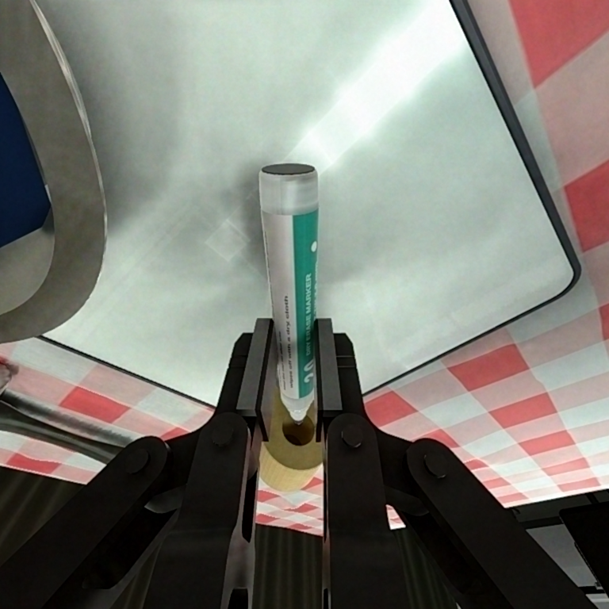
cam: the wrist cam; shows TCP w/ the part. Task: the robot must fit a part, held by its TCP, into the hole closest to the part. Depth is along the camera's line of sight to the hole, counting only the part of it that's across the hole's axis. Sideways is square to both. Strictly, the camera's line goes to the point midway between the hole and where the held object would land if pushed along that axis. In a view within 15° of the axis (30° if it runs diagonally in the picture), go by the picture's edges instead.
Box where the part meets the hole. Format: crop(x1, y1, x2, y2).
crop(230, 340, 370, 480)
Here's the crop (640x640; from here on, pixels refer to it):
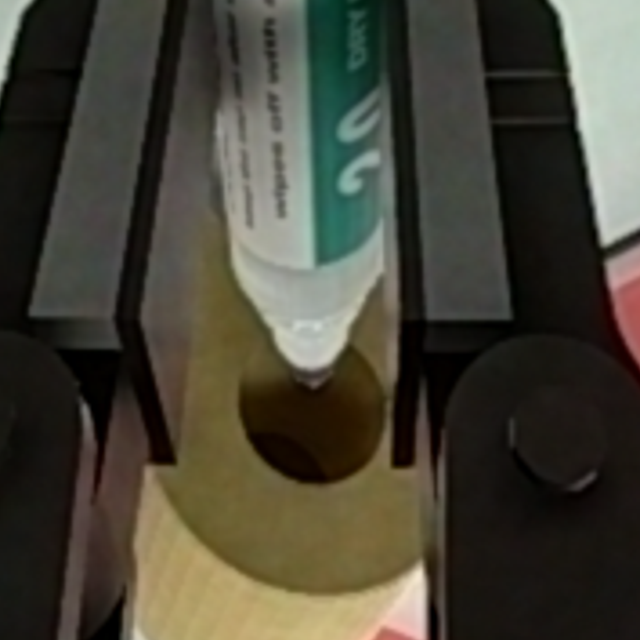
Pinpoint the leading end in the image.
x=313, y=381
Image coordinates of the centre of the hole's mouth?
x=313, y=403
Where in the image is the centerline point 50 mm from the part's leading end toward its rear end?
x=302, y=107
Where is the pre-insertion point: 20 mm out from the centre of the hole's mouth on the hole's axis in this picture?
x=353, y=319
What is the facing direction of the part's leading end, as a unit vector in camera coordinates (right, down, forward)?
[0.01, 0.80, 0.61]
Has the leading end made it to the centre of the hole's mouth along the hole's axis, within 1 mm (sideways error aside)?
yes
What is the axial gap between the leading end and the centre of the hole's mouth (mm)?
0.6 mm
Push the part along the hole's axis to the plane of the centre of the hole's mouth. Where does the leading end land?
x=312, y=383
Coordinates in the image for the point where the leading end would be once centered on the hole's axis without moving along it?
x=314, y=401
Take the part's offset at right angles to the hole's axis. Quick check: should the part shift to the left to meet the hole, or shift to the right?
It should shift to the right.
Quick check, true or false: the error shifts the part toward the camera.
False
